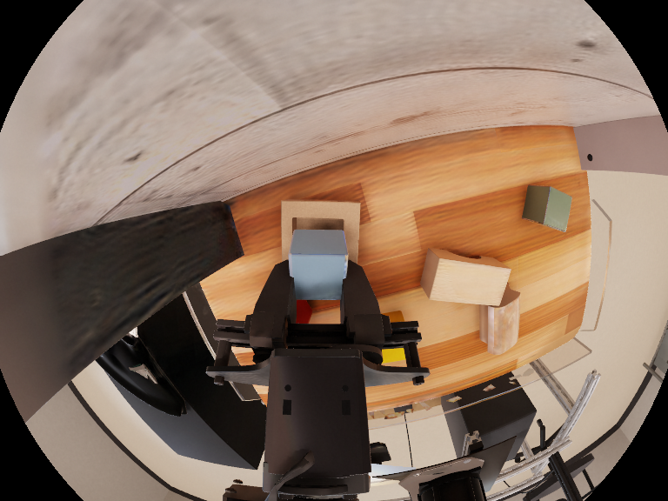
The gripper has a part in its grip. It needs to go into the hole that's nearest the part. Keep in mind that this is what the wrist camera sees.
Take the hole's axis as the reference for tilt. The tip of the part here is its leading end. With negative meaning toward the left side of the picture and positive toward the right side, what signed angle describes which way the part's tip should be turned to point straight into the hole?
+8°
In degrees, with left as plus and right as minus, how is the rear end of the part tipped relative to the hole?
-8°
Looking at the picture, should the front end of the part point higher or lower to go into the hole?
lower
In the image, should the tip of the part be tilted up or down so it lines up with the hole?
down
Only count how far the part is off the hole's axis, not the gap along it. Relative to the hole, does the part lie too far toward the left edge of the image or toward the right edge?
It lies too far toward the right edge.
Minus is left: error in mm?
3.2 mm
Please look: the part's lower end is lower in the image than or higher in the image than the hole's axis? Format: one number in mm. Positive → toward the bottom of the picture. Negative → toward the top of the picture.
+1.0
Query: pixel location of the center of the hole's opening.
(317, 243)
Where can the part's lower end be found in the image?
(318, 250)
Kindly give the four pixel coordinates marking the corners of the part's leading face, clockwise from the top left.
(293, 228), (343, 229), (341, 270), (295, 270)
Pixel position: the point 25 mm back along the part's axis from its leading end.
(318, 274)
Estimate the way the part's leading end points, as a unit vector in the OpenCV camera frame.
[-0.05, -0.50, 0.87]
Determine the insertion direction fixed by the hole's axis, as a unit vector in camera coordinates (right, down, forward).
[0.09, -0.26, 0.96]
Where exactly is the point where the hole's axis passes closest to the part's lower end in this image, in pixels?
(313, 249)
